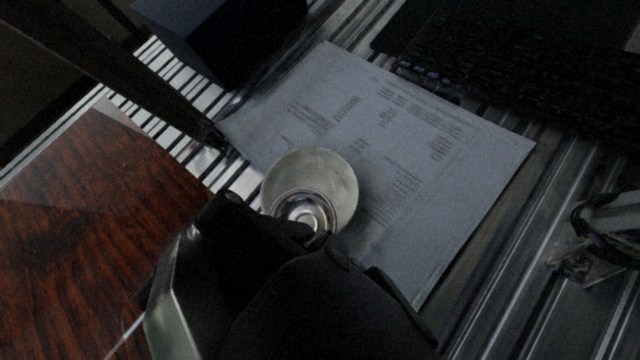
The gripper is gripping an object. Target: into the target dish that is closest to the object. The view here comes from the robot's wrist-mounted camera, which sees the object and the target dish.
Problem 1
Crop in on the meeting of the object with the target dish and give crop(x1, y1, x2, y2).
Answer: crop(180, 60, 480, 360)
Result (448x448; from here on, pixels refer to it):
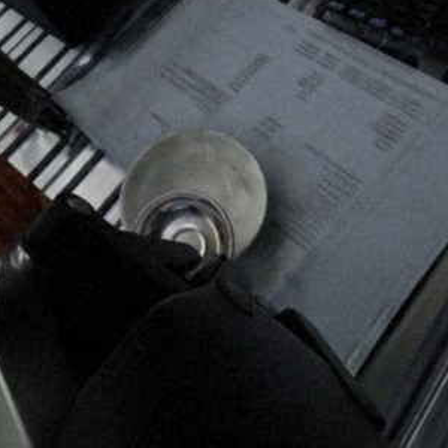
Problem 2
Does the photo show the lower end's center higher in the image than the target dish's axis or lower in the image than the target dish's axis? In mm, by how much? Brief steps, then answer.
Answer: Lower end at (187, 246), target dish at (189, 195)
Gap along the axis ≈ 4.2 mm
Pushed straight in, it lands at (189, 247)
Its miss has a component of 52.5 px toward the bottom of the picture
Scale that way ≈ 1.53 px/mm
Offset = 52.5 / 1.53 = 34.3 mm
So: Lower, 34.3 mm
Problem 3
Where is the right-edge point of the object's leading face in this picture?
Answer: (224, 245)
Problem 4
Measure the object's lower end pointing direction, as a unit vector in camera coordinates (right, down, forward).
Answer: [0.29, 0.32, 0.90]
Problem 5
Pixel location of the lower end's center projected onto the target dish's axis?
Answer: (188, 193)
